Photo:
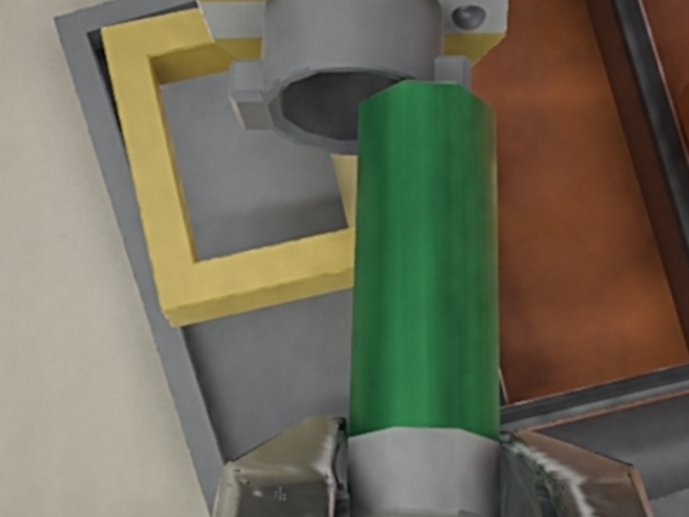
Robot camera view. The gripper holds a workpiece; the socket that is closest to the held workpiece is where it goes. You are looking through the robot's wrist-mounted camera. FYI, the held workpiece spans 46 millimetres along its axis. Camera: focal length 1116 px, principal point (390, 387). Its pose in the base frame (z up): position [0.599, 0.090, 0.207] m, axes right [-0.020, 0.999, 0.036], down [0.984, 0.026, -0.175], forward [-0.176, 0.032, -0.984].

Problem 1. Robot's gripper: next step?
Tilt the workpiece's tail end 3° away from the camera, pivoting on its leading end. Move the workpiece 8 mm left and 4 mm away from the camera. Then guide it straight in.

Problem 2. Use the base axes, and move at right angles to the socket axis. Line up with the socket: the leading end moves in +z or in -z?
-z

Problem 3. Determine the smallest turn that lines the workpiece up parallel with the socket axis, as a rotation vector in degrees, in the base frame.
[0, 3, 0]

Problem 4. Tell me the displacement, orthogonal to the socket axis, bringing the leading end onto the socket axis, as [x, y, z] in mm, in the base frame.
[0.4, -7.9, -4.5]

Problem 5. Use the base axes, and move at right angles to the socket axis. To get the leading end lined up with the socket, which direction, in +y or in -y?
-y

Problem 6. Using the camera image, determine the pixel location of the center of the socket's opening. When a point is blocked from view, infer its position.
(350, 114)

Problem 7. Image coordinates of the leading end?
(425, 114)

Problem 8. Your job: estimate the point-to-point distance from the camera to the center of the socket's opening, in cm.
12.5 cm

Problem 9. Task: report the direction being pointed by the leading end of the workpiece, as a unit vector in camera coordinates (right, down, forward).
[0.02, -0.95, 0.31]

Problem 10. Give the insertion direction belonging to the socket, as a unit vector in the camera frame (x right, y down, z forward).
[0.02, -0.97, 0.26]

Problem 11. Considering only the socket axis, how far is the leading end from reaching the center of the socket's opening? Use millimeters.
2 mm

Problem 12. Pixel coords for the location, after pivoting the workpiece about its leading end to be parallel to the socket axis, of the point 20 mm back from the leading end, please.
(424, 295)

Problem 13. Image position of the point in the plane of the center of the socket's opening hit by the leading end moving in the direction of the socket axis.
(426, 95)
